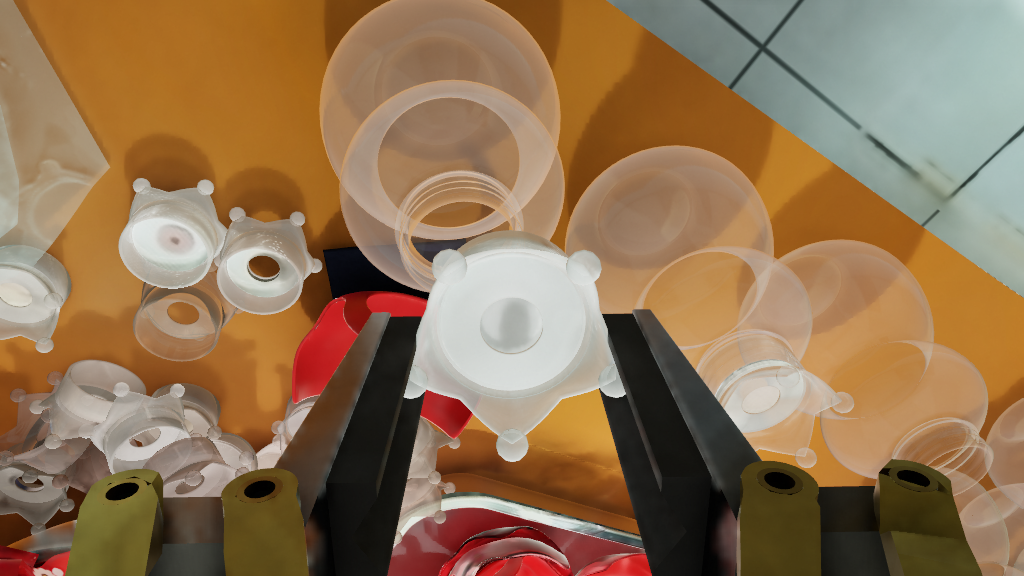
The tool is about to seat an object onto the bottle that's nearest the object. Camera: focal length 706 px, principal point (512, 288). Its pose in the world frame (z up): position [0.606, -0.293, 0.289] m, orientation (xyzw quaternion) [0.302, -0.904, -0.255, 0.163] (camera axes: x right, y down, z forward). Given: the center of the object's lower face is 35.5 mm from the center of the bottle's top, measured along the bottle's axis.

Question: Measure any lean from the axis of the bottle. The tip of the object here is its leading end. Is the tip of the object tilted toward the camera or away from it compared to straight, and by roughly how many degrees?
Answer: Away from the camera, 15°
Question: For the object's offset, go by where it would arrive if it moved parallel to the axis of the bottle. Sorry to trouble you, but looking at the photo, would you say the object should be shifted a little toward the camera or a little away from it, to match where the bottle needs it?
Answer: away
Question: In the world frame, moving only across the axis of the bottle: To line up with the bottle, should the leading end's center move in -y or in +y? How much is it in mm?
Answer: 9.5 mm +y
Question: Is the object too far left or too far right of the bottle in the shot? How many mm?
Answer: Right, 9.2 mm
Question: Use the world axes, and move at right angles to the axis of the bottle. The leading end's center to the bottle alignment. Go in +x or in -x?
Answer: +x
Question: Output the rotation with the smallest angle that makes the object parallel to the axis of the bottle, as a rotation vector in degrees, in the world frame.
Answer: [-8, -13, 0]
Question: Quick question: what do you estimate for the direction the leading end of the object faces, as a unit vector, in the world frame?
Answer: [-0.22, 0.13, -0.97]
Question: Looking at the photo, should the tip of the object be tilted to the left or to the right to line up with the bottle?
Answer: To the left.
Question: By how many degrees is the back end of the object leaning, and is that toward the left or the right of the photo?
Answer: 3°, toward the left.
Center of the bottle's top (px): (464, 250)
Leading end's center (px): (508, 302)
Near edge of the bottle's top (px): (452, 196)
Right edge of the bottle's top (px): (524, 239)
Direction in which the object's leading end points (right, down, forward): [-0.05, -0.35, 0.94]
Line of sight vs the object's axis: 22°
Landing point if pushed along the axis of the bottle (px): (492, 233)
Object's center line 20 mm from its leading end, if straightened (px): (520, 352)
